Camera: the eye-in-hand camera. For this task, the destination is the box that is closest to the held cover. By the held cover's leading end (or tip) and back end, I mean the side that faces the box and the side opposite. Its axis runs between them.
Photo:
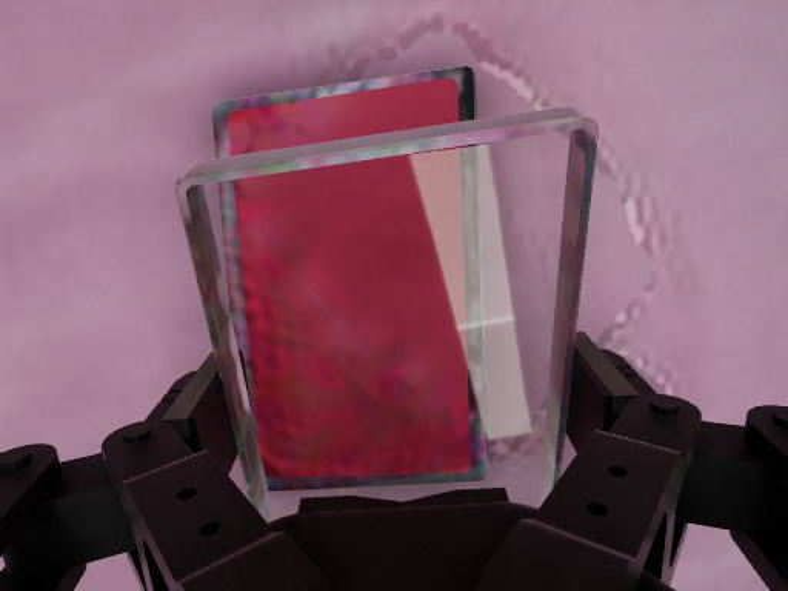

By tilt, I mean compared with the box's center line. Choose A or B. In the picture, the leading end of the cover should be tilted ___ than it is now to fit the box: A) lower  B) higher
A

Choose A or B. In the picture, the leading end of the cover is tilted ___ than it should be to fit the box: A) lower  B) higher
B

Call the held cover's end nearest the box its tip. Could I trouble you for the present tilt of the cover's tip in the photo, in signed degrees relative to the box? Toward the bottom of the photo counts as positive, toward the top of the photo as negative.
-19°

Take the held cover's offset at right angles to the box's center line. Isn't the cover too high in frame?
No

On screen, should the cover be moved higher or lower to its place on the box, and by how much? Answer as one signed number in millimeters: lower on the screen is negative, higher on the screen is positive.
+18 mm

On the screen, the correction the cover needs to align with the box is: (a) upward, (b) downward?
(a) upward

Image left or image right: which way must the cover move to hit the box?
Image left
